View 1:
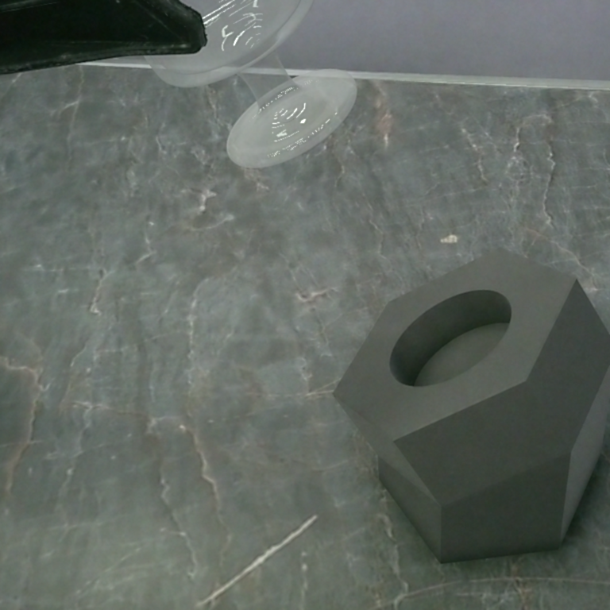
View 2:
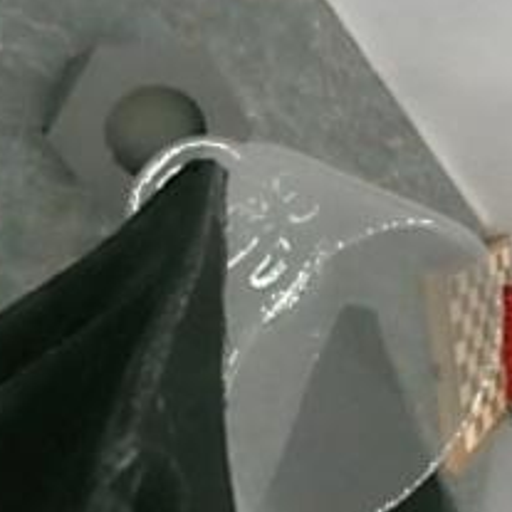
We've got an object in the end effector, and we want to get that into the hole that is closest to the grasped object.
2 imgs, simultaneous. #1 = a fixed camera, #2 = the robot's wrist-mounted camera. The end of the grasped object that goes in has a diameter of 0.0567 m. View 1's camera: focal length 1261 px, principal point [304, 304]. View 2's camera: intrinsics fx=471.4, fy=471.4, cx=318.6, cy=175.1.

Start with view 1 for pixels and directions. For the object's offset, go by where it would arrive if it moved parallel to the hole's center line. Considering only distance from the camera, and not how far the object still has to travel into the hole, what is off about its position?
It is too close to the camera

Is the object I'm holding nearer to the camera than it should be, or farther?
It's nearer than it should be.

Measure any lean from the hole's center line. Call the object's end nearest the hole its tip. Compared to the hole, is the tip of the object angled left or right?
Left.

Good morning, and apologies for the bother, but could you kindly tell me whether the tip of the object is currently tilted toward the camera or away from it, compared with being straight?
Away

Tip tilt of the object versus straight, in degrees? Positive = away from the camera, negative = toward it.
+6°

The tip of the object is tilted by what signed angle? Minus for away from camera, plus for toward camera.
-6°

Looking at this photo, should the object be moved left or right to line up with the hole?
It should be moved right.

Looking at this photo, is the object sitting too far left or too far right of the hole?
It's sitting too far left.

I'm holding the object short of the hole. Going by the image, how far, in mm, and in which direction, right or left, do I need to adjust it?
3.9 mm, right
